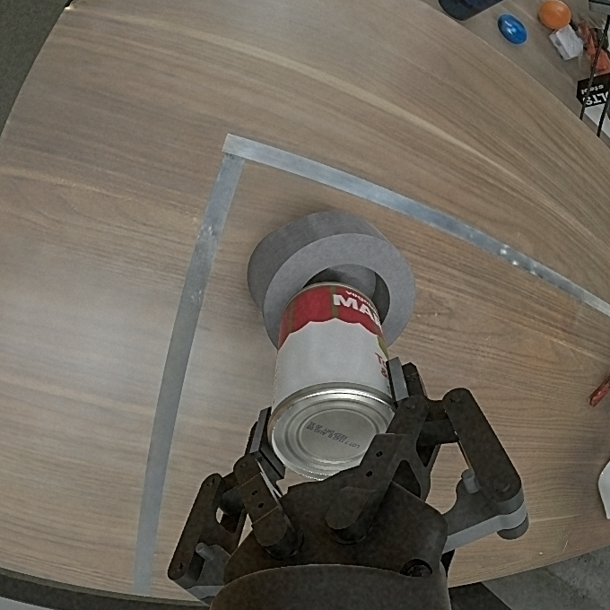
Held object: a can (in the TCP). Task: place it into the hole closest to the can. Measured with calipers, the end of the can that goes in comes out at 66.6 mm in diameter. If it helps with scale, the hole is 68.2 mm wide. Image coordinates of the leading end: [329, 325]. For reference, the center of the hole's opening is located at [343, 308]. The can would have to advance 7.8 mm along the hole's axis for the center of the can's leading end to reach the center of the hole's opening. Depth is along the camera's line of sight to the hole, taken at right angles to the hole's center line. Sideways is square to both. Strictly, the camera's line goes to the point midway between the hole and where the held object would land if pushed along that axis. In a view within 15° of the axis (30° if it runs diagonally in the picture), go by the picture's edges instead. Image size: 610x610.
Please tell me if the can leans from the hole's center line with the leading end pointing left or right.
right
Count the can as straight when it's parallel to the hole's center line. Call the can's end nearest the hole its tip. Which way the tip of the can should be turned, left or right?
It should be turned to the left.
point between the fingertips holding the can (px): [335, 397]
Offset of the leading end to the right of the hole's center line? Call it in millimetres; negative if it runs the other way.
-13
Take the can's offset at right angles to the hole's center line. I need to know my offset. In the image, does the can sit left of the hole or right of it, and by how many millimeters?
Left of it, 13 mm
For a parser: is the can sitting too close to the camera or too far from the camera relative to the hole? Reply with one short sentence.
It is too far from the camera.
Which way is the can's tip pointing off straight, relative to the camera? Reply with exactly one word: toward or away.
away
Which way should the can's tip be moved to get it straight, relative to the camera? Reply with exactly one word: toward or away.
toward
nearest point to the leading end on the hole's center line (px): [346, 314]
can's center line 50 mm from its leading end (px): [333, 373]
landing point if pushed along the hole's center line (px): [326, 319]
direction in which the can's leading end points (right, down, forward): [-0.03, -0.58, 0.81]
